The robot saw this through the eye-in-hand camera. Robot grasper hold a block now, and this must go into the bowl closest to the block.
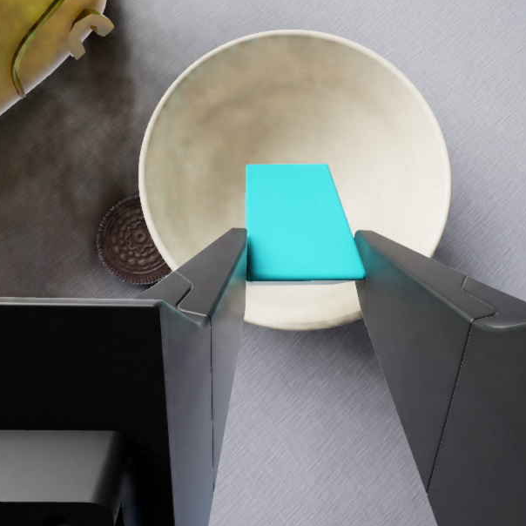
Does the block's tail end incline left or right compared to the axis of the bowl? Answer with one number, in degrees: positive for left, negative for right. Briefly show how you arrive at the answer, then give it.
Bottom at [288, 223]
30 mm back along its center line: [298, 202]
If it were straight, that would be at [298, 203]
The difference has a component of 0.1 px left
At about 3.74 px/mm, that's 0.1 / 3.74 = 0.0 mm
Its tail end leans asin(0.0 / 30) = 0° that way
Answer: 0
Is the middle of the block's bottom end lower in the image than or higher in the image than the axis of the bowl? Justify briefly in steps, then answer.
Bottom at [288, 223], bowl at [296, 167]
Gap along the axis ≈ 13.3 mm
Pushed straight in, it lands at [285, 230]
Its miss has a component of 62.9 px down in the image
Scale that way ≈ 2.62 px/mm
Offset = 62.9 / 2.62 = 24.0 mm
Answer: lower
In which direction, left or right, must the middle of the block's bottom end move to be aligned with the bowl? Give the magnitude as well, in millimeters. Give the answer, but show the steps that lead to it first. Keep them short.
Bottom at [288, 223], bowl at [296, 167]
Gap along the axis ≈ 13.3 mm
Pushed straight in, it lands at [285, 230]
Its miss has a component of 12.0 px left
Scale that way ≈ 2.69 px/mm
Offset = 12.0 / 2.69 = 4.5 mm
Answer: right, 4.5 mm
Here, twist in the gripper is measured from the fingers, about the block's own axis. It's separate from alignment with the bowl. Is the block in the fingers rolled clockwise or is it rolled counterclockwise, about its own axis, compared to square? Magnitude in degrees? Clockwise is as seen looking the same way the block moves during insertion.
counterclockwise, 2°
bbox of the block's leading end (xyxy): [245, 164, 334, 286]
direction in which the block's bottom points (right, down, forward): [-0.02, 0.23, 0.97]
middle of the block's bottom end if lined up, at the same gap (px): [300, 155]
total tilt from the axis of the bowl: 0°
